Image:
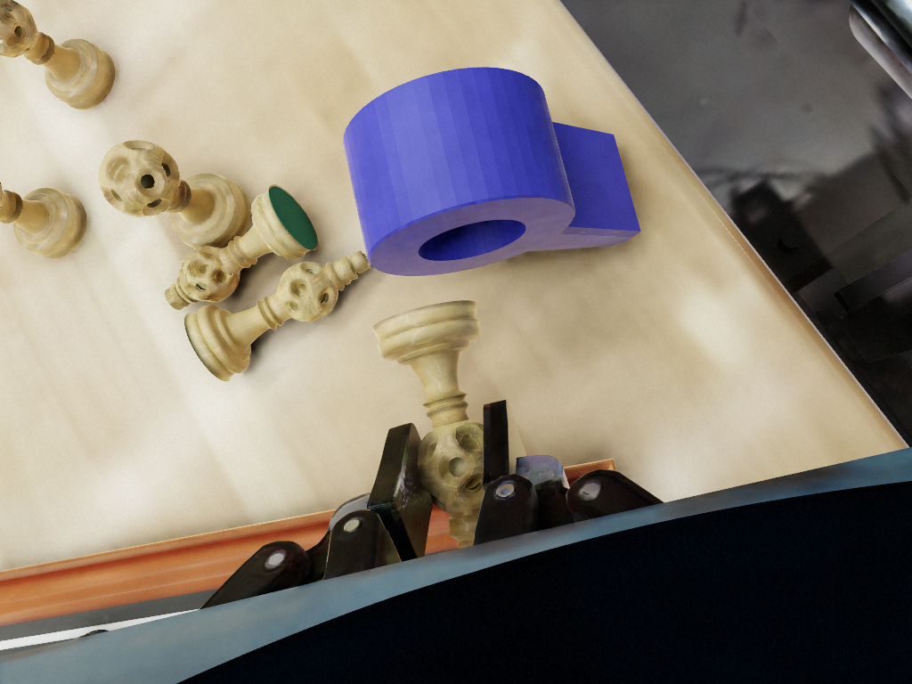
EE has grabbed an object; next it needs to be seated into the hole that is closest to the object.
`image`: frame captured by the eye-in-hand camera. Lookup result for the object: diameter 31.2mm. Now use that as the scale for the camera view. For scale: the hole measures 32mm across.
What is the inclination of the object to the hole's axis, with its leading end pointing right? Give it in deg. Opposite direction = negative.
-1
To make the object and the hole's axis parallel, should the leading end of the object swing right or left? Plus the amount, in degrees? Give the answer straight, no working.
right, 1°
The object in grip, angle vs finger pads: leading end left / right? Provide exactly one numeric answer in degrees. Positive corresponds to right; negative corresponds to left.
0
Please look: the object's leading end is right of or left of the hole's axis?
left
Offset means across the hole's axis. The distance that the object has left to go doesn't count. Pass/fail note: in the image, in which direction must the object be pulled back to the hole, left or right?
Right
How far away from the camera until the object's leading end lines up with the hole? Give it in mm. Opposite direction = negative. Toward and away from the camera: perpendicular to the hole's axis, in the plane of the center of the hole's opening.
-2.4
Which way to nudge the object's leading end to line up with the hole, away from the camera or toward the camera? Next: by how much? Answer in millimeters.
toward, 2.4 mm
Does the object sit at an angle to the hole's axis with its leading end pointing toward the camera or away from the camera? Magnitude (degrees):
toward, 2°
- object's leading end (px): (424, 316)
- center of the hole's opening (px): (472, 241)
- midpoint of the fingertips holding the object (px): (456, 438)
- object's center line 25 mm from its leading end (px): (445, 400)
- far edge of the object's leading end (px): (428, 324)
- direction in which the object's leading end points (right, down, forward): [-0.24, -0.96, 0.13]
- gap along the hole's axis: 18.1 mm
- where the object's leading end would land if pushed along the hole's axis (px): (411, 257)
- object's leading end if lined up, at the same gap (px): (486, 300)
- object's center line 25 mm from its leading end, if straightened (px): (443, 400)
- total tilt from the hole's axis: 2°
